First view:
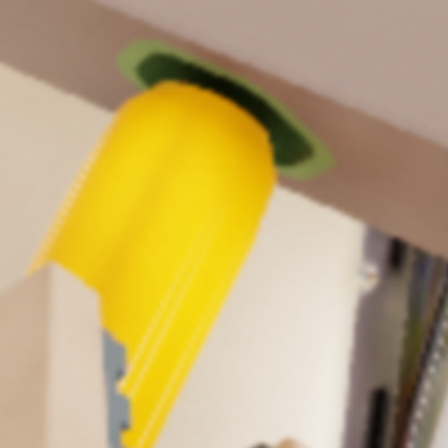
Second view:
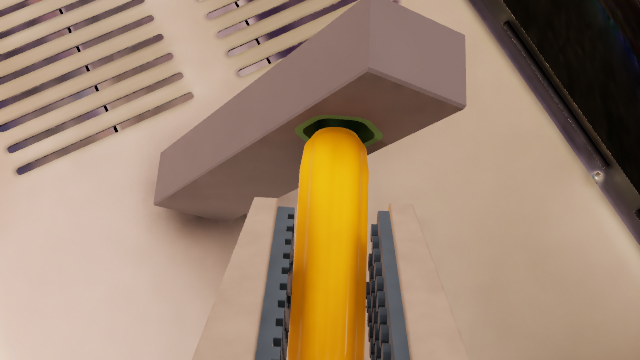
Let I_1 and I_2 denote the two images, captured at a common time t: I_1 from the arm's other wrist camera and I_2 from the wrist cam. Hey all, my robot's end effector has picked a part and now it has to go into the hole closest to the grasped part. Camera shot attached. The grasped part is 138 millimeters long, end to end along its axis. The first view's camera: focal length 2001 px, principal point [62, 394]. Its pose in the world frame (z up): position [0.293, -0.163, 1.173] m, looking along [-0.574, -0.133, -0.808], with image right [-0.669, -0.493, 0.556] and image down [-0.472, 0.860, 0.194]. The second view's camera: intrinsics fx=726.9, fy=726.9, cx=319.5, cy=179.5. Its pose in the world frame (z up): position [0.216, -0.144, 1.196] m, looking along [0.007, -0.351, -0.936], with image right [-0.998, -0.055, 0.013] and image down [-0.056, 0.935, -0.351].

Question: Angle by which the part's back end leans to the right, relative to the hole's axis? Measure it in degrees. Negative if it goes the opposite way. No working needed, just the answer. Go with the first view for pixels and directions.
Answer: 2.5
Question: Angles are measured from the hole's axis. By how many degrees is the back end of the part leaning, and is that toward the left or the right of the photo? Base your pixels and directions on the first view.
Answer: 2.5°, toward the right.
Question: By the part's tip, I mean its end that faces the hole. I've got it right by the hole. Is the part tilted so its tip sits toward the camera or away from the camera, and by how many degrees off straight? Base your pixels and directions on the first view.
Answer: Tip away from the camera, 3.5°
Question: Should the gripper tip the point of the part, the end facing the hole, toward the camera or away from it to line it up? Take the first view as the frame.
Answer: Toward the camera
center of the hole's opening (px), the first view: [223, 111]
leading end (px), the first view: [214, 111]
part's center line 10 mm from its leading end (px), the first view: [152, 233]
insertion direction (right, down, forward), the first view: [0.49, -0.86, 0.13]
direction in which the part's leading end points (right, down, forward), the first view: [0.45, -0.87, 0.19]
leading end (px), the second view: [336, 135]
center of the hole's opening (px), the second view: [338, 133]
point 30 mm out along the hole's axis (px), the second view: [331, 279]
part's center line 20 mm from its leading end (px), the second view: [331, 228]
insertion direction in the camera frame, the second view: [0.06, -0.93, 0.35]
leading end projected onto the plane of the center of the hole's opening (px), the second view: [336, 133]
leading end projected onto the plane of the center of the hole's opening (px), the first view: [217, 107]
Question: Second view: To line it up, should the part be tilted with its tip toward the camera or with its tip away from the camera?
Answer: Tilt it 4.3° with its tip toward the camera.
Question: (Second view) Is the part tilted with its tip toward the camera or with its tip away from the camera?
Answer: It's tilted 4.3° with its tip away from the camera.
